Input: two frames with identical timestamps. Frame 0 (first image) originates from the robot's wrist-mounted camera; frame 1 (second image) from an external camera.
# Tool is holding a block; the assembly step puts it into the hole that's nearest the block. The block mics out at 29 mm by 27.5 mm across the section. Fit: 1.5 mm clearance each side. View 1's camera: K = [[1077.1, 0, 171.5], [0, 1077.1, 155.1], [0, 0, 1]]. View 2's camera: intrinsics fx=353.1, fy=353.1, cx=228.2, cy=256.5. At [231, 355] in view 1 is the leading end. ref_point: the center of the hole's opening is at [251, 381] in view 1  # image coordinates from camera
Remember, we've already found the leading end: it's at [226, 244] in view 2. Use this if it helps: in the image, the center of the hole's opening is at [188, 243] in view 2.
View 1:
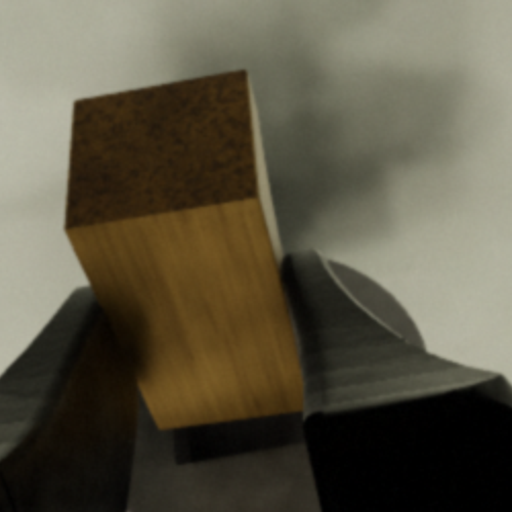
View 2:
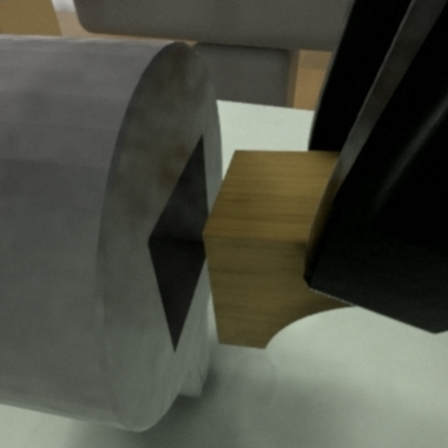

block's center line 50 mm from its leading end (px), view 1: [171, 181]
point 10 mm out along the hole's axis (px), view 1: [241, 350]
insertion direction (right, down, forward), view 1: [0.23, 0.72, 0.65]
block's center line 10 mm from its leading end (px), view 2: [276, 248]
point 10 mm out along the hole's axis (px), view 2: [239, 249]
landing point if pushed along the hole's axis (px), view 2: [192, 240]
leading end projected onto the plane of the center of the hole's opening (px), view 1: [238, 377]

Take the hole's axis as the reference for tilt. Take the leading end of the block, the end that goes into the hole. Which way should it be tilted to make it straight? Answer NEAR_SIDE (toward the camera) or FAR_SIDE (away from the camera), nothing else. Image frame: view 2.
NEAR_SIDE

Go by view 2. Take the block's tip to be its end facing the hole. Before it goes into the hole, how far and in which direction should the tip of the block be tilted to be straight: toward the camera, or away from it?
2.3° toward the camera

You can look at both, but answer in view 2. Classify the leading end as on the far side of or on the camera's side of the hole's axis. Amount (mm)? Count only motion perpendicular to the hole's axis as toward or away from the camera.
far side, 2.8 mm

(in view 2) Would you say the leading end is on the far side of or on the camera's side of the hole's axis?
far side

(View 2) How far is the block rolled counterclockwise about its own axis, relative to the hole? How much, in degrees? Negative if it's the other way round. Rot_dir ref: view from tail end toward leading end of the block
-3.5

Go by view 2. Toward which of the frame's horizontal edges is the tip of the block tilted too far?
Toward the bottom edge

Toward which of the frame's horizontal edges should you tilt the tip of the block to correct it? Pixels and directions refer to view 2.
Toward the top edge
